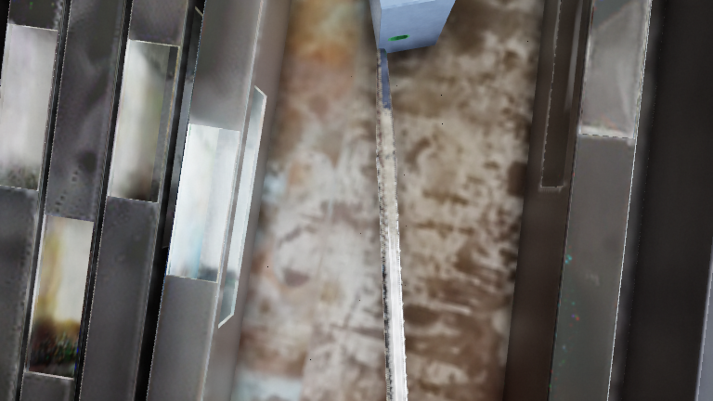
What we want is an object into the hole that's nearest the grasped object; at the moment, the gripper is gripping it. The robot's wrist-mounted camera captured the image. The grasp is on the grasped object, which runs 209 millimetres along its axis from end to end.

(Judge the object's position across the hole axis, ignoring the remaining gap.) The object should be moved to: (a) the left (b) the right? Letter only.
b
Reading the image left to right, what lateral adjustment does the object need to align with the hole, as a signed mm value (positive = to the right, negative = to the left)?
+7.0 mm
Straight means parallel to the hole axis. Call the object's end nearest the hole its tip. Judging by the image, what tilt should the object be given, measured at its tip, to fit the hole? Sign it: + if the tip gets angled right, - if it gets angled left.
-5°
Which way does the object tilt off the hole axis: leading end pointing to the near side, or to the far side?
far side
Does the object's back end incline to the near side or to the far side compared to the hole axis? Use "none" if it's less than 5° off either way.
near side
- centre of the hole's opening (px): [399, 37]
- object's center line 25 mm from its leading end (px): [384, 107]
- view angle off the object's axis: 51°
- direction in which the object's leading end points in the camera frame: [-0.02, -0.94, 0.34]
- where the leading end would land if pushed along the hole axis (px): [380, 43]
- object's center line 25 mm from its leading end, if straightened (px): [392, 115]
